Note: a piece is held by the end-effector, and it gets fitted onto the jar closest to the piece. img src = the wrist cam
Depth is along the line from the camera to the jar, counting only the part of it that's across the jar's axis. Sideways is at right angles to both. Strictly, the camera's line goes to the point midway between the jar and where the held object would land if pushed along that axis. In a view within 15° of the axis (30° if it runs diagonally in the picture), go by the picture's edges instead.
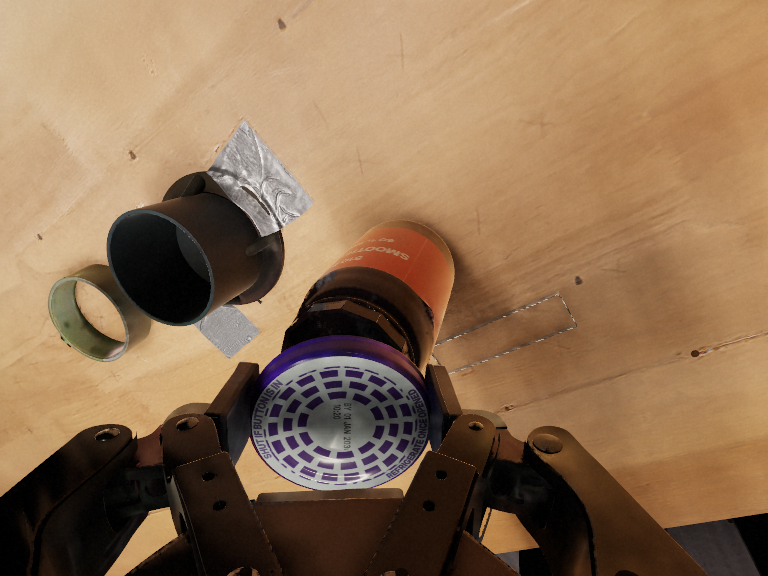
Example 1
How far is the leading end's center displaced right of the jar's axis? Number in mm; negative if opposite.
8
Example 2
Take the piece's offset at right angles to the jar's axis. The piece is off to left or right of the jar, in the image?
Right
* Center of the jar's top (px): (342, 369)
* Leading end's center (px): (342, 411)
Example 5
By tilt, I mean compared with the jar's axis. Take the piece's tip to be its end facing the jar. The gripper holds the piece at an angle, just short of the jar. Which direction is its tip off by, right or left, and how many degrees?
Left, 16.7 degrees
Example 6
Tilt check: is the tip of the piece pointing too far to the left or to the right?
left
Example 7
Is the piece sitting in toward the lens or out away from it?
in
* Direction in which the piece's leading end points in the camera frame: [-0.06, -0.43, 0.90]
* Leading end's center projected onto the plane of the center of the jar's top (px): (365, 367)
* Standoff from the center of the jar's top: 30 mm
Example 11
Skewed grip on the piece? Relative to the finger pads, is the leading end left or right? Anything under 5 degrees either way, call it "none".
none
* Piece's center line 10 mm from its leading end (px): (341, 430)
